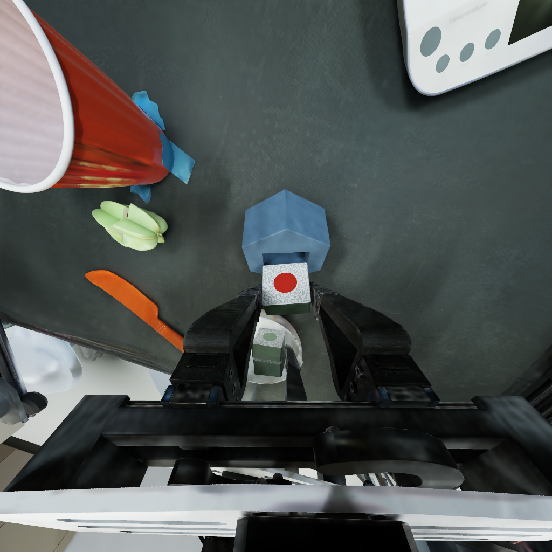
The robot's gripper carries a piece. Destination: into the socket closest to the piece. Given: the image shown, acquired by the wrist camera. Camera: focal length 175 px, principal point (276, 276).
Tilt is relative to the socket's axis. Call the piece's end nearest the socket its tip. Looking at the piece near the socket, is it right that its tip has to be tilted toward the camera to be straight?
Yes
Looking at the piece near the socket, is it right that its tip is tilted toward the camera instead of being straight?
No
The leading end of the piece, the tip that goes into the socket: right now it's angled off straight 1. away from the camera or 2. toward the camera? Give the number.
1
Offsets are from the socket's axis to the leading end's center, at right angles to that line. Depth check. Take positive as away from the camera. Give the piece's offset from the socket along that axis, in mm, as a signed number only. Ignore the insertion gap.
+5.2
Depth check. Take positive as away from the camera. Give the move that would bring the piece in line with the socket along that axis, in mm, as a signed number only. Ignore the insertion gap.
-5.2
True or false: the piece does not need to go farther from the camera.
True
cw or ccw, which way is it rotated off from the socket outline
ccw
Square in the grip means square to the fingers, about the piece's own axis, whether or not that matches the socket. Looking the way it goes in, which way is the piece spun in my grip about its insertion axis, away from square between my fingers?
Counterclockwise
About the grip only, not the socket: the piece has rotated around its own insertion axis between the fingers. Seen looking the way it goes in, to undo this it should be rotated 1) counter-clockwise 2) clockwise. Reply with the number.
2
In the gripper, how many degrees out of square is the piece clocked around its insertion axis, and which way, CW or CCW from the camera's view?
6° CCW
